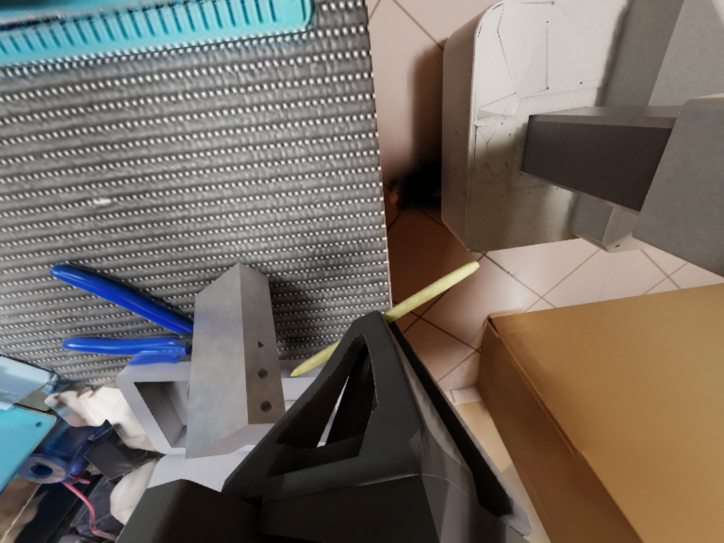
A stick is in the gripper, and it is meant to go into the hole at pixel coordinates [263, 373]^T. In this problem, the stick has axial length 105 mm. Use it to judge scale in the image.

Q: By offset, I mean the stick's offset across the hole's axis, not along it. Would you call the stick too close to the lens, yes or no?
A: Yes

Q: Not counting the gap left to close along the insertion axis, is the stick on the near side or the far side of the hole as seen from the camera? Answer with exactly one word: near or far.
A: near

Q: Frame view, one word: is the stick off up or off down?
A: down

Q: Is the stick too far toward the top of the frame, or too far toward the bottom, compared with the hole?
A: Too far toward the bottom
